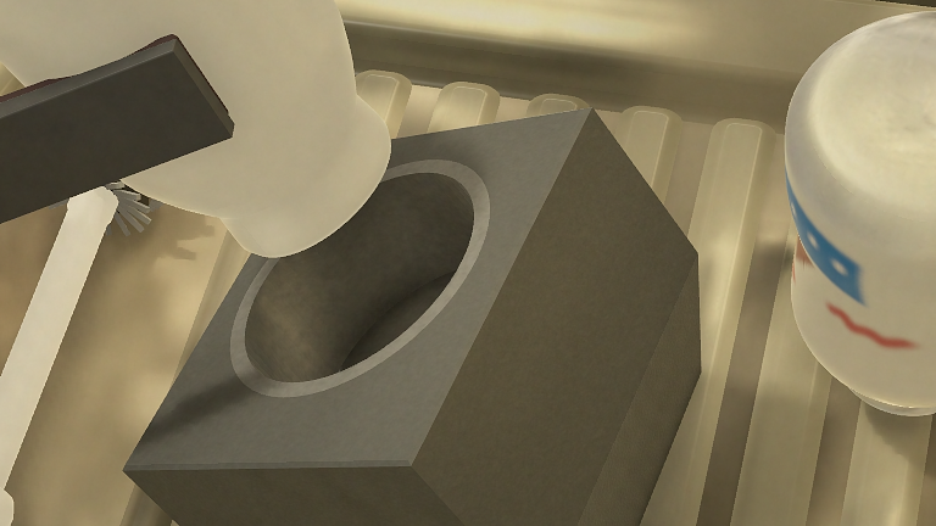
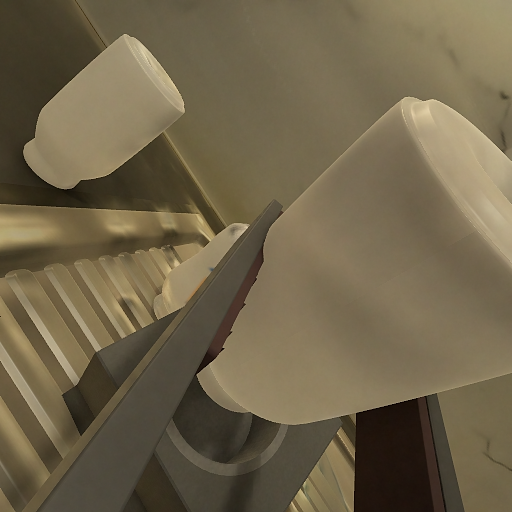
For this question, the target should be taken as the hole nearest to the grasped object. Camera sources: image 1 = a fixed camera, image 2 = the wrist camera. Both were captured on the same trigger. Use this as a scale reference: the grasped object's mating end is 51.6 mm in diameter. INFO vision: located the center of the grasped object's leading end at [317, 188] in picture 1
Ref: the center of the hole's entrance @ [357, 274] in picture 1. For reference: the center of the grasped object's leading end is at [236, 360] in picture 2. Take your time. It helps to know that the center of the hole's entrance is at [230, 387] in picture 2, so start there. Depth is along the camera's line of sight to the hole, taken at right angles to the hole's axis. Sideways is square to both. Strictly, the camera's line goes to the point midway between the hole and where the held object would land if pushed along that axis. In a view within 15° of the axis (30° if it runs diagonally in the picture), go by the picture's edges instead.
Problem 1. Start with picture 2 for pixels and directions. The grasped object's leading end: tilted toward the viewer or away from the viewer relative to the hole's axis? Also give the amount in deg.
away, 1°
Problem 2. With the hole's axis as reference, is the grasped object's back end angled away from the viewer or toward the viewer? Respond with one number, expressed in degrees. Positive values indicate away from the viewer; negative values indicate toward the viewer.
-1
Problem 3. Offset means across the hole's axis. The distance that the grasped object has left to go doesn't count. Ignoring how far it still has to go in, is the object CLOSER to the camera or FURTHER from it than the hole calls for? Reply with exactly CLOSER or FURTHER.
CLOSER
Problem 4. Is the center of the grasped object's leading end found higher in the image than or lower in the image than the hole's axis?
higher
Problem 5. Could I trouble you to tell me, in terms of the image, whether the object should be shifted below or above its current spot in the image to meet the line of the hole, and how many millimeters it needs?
Below, 7 mm
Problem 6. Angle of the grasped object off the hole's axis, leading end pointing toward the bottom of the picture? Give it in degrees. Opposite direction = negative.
-1
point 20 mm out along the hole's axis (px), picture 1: [298, 206]
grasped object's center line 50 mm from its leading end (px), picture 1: [154, 9]
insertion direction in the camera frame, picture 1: [0.53, 0.66, 0.53]
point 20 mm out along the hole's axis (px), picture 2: [255, 372]
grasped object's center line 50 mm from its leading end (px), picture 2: [324, 308]
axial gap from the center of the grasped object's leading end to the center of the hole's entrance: 17 mm
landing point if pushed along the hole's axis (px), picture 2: [217, 373]
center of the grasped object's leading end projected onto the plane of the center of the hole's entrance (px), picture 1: [366, 246]
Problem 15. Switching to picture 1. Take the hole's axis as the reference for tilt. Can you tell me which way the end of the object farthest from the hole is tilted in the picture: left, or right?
Left
